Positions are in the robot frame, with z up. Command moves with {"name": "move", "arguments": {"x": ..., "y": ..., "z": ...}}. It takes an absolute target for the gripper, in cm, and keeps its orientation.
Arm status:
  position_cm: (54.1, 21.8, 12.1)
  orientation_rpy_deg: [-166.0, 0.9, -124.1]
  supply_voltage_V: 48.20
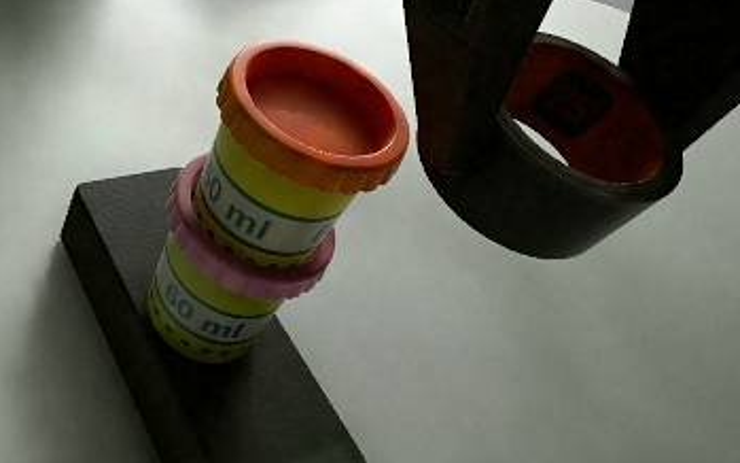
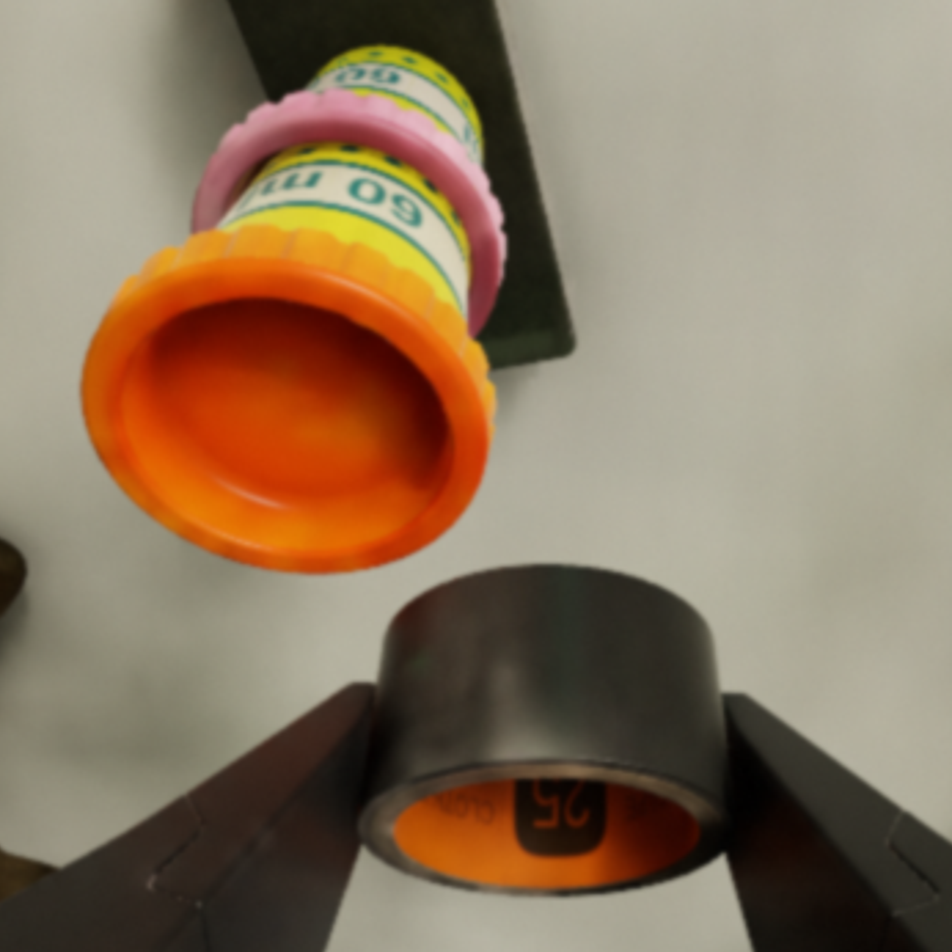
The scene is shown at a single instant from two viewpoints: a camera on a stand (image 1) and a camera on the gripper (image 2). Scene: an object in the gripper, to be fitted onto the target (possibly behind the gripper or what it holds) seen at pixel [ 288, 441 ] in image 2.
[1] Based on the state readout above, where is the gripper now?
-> (54.1, 21.8, 12.1)

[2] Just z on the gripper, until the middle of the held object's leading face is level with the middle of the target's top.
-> {"name": "move", "arguments": {"x": 54.1, "y": 21.8, "z": 11.3}}
